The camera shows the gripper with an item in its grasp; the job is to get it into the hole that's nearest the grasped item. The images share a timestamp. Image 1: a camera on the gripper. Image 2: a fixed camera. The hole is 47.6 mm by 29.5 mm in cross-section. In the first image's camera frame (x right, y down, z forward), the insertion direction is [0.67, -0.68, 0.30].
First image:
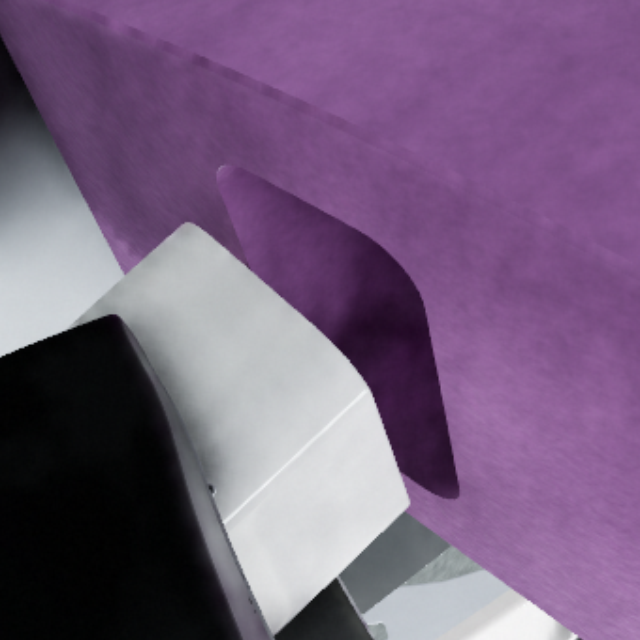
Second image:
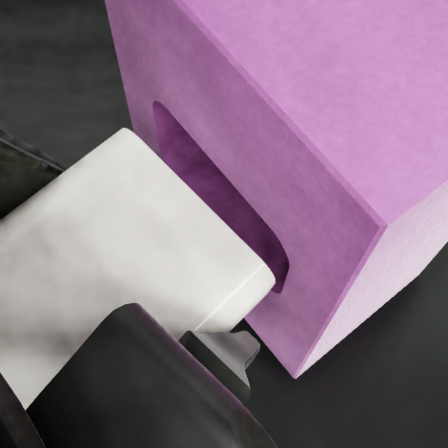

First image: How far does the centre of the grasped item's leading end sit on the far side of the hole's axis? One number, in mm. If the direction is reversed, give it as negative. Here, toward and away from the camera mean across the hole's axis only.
1

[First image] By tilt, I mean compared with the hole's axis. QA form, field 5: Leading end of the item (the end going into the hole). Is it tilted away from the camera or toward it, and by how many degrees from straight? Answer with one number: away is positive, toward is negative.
-9°

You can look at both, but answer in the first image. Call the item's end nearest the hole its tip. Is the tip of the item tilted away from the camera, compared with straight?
No

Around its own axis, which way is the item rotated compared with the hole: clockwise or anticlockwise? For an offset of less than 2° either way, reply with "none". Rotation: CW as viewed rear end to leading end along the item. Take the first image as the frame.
Clockwise
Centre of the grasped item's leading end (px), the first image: [309, 377]
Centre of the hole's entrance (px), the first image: [346, 348]
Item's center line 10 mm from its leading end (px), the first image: [244, 439]
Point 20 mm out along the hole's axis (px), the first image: [219, 471]
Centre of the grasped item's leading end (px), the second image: [199, 216]
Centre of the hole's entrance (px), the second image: [218, 202]
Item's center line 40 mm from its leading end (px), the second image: [46, 347]
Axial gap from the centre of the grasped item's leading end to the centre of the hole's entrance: 5 mm
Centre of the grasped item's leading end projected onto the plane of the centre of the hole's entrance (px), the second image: [219, 204]
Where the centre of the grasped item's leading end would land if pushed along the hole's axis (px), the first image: [341, 346]

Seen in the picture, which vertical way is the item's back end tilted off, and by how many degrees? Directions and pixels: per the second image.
Down, 8°

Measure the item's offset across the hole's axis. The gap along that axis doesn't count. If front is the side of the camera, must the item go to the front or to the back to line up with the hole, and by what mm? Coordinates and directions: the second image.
To the front, 1 mm.

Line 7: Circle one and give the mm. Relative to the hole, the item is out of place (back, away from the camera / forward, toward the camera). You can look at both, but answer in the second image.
Back, away from the camera, 1 mm
